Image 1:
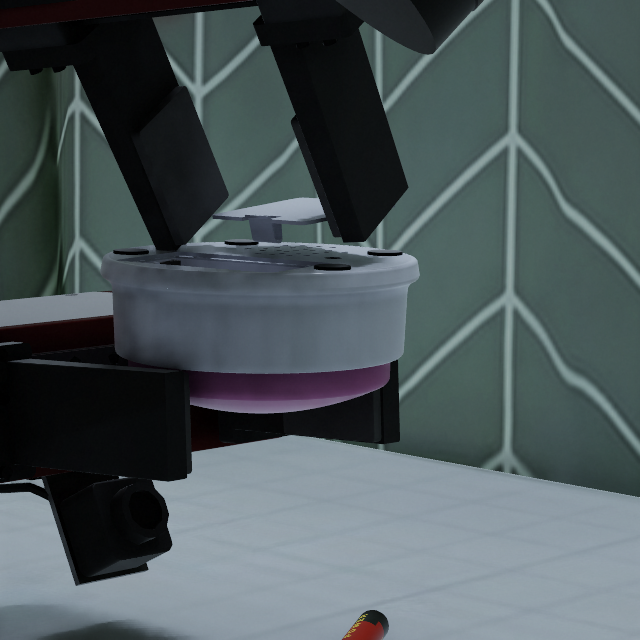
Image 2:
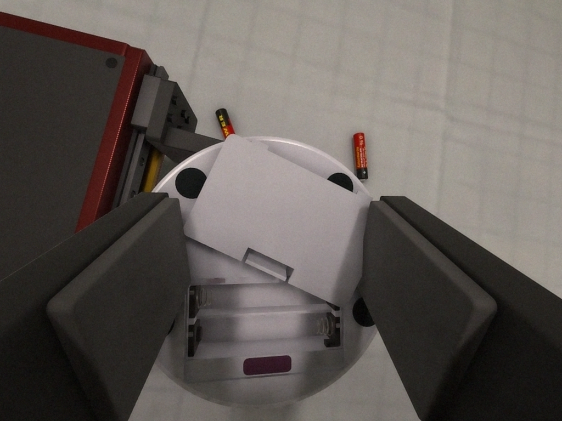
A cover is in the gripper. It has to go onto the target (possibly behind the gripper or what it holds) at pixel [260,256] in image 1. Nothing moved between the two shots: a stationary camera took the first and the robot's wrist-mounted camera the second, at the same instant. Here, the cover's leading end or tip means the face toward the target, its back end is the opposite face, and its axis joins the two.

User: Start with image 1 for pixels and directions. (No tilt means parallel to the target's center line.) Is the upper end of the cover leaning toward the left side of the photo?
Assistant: Yes
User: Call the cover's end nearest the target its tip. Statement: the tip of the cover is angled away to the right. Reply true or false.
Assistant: true
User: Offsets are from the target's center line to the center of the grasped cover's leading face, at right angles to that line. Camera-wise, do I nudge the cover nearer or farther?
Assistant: nearer
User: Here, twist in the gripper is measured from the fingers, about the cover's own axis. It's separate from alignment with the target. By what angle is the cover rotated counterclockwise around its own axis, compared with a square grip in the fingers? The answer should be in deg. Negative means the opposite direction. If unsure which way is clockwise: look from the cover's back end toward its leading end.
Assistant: -25
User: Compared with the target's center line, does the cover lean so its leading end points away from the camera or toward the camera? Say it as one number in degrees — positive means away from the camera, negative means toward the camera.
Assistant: +2
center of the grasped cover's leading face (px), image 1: [267, 242]
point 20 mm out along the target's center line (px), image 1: [262, 183]
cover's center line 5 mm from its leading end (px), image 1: [265, 224]
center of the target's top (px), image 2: [268, 267]
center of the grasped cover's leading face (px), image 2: [269, 256]
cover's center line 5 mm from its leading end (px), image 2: [269, 260]
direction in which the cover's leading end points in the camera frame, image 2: [-0.05, -0.03, 1.00]
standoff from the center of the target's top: 4 mm
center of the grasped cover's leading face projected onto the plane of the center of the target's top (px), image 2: [268, 255]
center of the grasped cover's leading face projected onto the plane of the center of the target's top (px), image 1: [267, 255]
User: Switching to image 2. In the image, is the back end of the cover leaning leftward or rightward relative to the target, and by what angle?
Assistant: Leftward, 6°
